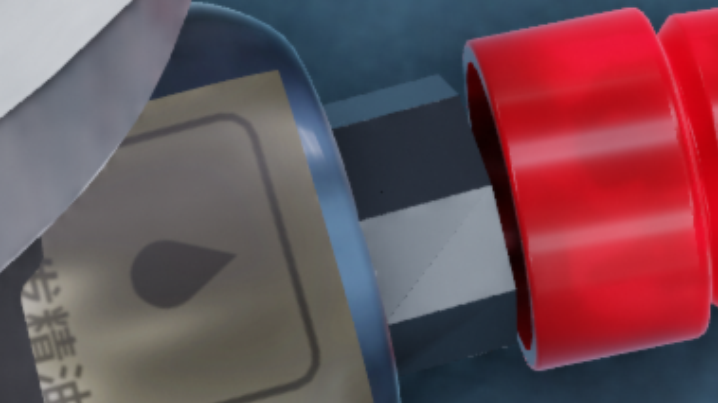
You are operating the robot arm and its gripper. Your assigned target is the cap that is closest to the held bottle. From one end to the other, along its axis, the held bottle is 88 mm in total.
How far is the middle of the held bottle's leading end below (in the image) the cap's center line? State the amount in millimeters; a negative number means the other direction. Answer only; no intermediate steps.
-0.2

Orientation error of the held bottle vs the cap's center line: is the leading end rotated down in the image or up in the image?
Up

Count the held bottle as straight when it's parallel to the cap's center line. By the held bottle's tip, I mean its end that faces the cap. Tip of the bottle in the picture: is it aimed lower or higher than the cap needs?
higher

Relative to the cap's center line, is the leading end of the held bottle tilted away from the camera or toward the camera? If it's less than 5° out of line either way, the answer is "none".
none

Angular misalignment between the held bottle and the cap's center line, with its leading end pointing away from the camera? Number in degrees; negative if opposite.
+3
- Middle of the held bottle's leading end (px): (477, 208)
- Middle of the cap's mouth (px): (499, 206)
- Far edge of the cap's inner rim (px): (485, 209)
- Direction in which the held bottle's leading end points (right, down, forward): [0.96, -0.26, 0.13]
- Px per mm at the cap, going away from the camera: 1.1
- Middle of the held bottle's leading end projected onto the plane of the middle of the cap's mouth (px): (500, 203)
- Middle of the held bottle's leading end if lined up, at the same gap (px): (476, 210)
